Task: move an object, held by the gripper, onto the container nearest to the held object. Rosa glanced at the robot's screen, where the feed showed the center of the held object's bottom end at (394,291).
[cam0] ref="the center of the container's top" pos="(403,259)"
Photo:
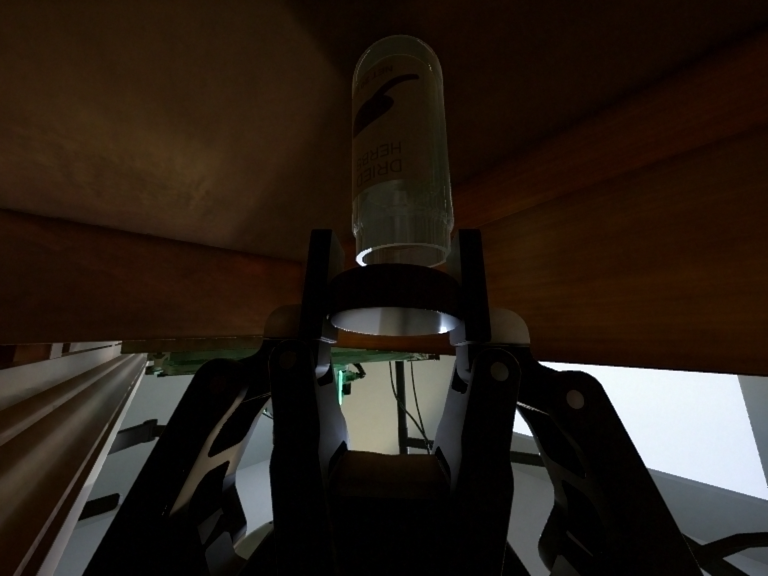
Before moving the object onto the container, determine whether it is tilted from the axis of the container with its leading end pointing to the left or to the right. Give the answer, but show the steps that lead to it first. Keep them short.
Leading end at (394,291)
10 mm back along its center line: (393,318)
If it were straight, that would be at (395,319)
The difference has a component of 1.4 px to the left
At about 2.94 px/mm, that's 1.4 / 2.94 = 0.5 mm
Its tail end leans asin(0.5 / 10) = 3° that way, so its leading end points to the right
Answer: right
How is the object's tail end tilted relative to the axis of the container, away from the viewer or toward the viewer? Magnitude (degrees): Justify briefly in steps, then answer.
If it were straight, the object would be seen about 81° from end-on
It's seen about 70° from end-on
Its tail end leans 81 - 70 = 11° toward the viewer, so its leading end points away from the viewer
Answer: 11 degrees toward
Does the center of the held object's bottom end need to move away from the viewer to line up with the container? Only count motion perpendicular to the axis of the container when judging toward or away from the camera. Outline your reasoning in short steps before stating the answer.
Leading end at (394,291), container at (403,259)
Gap along the axis ≈ 14.8 mm
Pushed straight on, it lands at (392,250)
Its miss has a component of 9.7 px toward the viewer
Scale that way ≈ 0.78 px/mm
Offset = 9.7 / 0.78 = 12.4 mm
Answer: yes
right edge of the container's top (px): (451,257)
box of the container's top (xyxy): [356, 243, 451, 271]
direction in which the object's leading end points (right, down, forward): [0.03, -0.93, 0.36]
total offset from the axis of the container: 13.0 mm
